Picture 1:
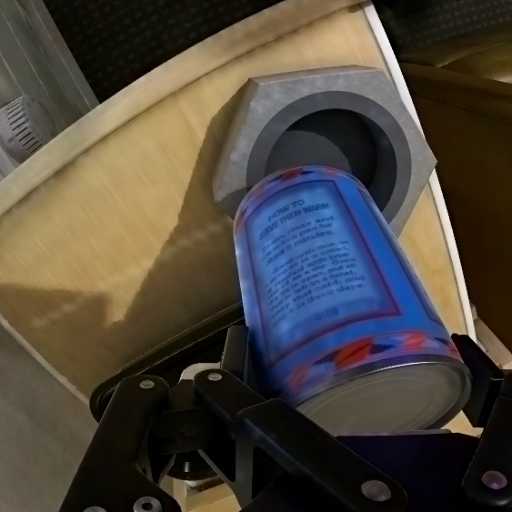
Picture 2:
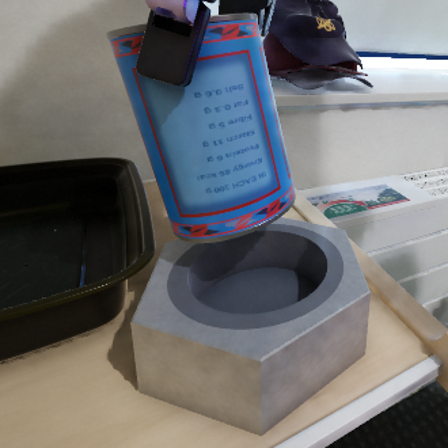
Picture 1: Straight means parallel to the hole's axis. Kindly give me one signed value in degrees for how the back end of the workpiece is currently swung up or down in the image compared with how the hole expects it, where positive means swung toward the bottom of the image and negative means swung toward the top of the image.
+13°
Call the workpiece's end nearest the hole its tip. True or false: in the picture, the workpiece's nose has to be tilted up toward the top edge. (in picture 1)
False
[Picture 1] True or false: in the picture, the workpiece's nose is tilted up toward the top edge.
True
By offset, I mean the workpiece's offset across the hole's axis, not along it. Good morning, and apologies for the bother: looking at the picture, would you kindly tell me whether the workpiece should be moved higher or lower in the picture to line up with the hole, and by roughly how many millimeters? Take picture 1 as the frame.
Higher, by 17.2 mm
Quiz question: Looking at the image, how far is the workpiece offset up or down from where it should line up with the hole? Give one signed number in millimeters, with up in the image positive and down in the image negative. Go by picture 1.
-17.2 mm
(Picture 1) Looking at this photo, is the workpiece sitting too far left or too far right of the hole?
It's sitting too far left.
